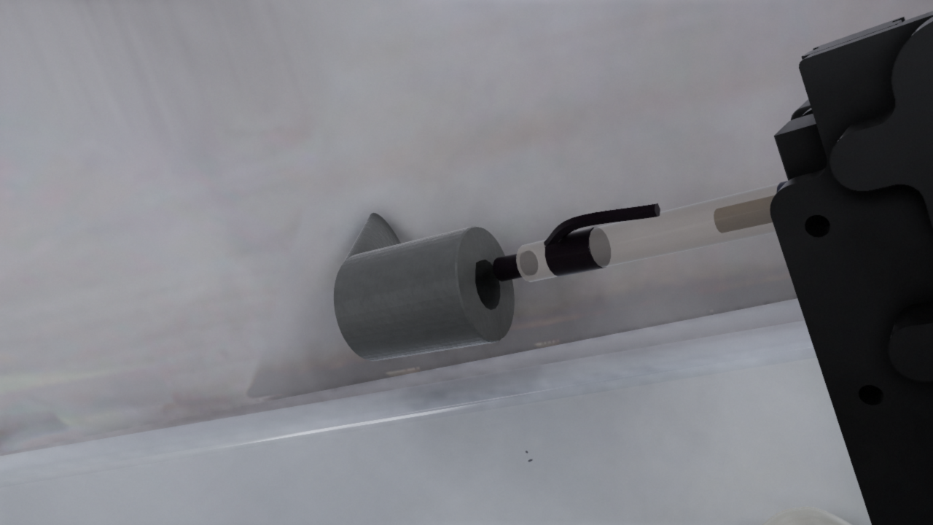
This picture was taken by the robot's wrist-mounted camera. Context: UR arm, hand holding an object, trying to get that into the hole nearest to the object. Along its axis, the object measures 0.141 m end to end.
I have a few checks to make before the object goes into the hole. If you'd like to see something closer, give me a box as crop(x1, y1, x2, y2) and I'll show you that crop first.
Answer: crop(460, 180, 650, 370)
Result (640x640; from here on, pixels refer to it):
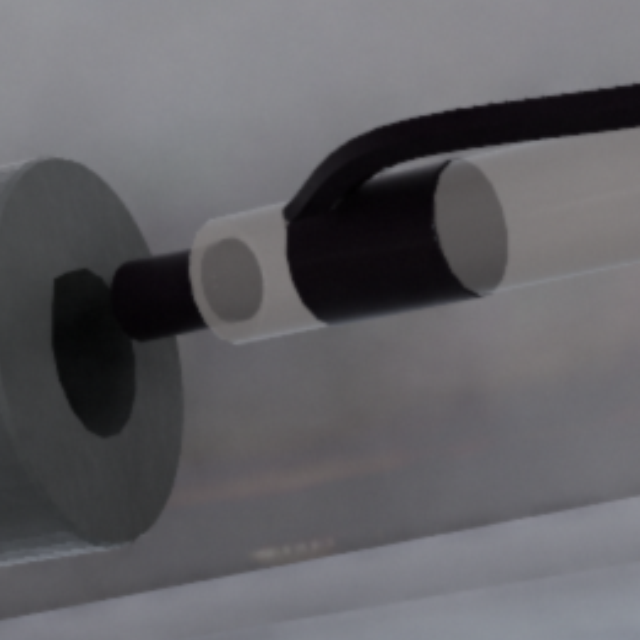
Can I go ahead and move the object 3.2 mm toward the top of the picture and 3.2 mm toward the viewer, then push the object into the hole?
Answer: Not yet. That move goes the wrong way. Swing the object's tail end 10.9° away from the viewer, pivoting on its leading end. Move the object 3.2 mm toward the bottom of the picture and 3.2 mm toward the viewer. Then push it straight in.
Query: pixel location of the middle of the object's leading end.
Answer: (134, 301)
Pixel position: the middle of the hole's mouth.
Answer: (92, 349)
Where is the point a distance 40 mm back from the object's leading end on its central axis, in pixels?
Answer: (541, 212)
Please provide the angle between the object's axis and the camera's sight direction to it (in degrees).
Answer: 52.8°
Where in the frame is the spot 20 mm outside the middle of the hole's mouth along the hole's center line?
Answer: (304, 307)
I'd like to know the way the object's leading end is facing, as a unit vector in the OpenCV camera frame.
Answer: [-0.75, 0.18, 0.64]
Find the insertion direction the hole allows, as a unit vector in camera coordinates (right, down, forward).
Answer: [-0.86, 0.18, 0.48]
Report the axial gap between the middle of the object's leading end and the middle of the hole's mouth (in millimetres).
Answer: 3.3 mm
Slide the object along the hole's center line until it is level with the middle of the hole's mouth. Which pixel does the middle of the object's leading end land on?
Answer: (101, 308)
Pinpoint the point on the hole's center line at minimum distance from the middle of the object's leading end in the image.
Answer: (126, 342)
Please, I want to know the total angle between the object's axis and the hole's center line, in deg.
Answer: 10.9°
